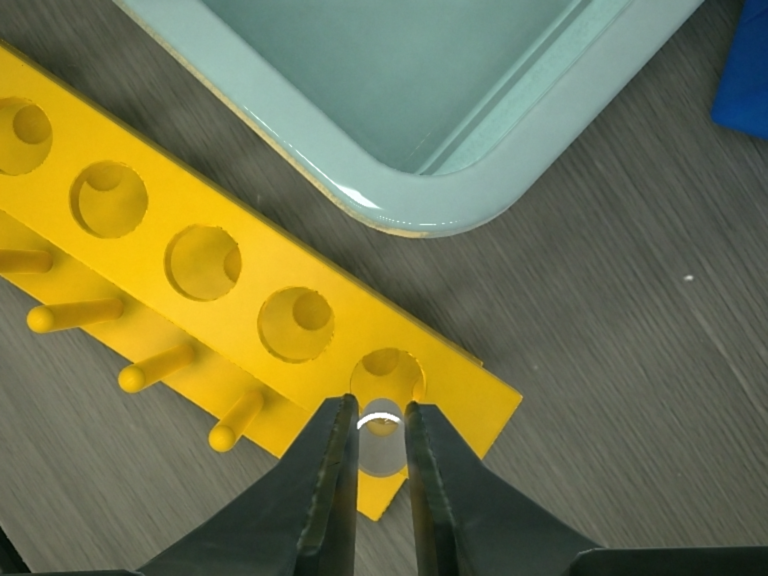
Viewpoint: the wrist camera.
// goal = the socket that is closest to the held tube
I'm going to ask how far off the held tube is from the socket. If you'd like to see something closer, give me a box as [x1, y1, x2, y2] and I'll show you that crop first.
[270, 290, 490, 510]
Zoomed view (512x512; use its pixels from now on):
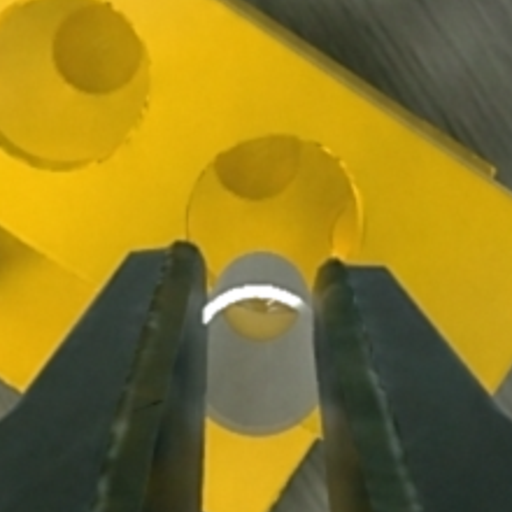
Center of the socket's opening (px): (276, 223)
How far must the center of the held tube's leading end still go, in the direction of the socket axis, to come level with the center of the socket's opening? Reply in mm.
Hard to tell from nearly end-on: roughly 0 to 20 mm. A look from the side would settle it.
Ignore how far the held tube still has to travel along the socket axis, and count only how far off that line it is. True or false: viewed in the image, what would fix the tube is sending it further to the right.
True
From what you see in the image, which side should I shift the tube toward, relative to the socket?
The right
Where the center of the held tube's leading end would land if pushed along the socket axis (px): (260, 293)
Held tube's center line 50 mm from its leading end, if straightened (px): (279, 396)
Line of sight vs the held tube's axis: 4.0 deg
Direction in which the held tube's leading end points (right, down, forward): [0.00, 0.10, 1.00]
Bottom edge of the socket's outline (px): (276, 311)
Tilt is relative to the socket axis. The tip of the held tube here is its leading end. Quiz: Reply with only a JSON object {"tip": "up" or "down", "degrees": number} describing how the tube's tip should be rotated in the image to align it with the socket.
{"tip": "up", "degrees": 6.8}
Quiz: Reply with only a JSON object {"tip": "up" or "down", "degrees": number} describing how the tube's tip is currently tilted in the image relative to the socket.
{"tip": "down", "degrees": 6.8}
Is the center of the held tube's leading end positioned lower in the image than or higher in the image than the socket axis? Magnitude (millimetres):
Lower, 9 mm
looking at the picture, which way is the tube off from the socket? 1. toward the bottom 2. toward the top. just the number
1
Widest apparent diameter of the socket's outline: 176 px
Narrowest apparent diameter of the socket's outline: 173 px
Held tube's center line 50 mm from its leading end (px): (259, 333)
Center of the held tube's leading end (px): (261, 296)
